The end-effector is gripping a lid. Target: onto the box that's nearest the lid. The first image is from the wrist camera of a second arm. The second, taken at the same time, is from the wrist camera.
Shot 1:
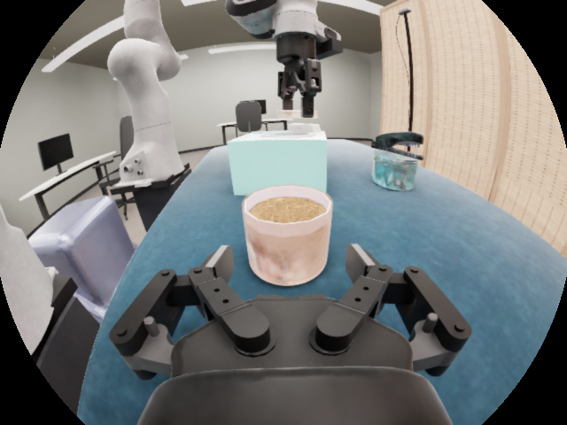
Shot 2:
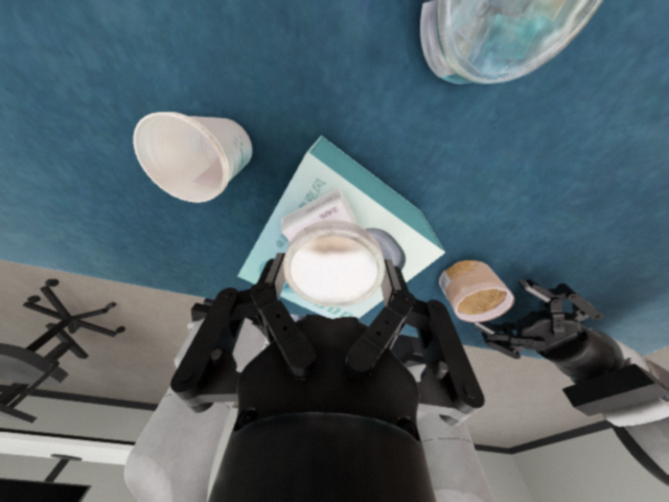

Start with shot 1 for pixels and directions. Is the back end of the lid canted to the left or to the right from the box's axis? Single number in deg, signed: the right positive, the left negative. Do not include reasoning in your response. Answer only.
1.5
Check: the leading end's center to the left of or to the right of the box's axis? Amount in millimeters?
Right, 26.9 mm
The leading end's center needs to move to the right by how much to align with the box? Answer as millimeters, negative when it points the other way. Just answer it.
-26.9
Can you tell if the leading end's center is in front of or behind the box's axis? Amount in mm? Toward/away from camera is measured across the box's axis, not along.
Behind, 11.5 mm
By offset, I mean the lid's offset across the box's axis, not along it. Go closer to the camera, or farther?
Closer.
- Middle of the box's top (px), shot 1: (283, 133)
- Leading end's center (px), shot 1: (296, 117)
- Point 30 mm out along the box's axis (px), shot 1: (282, 118)
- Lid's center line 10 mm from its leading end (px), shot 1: (296, 112)
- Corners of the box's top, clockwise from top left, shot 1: (226, 141), (255, 131), (324, 130), (327, 139)
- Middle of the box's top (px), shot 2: (333, 265)
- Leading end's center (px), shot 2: (334, 263)
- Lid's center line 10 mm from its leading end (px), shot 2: (333, 270)
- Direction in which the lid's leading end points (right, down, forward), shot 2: [0.03, -0.57, 0.82]
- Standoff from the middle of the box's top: 30.4 mm
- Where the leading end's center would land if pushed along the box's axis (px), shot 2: (335, 243)
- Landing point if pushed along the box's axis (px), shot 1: (296, 132)
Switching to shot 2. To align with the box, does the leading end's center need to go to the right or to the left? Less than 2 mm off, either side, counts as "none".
none
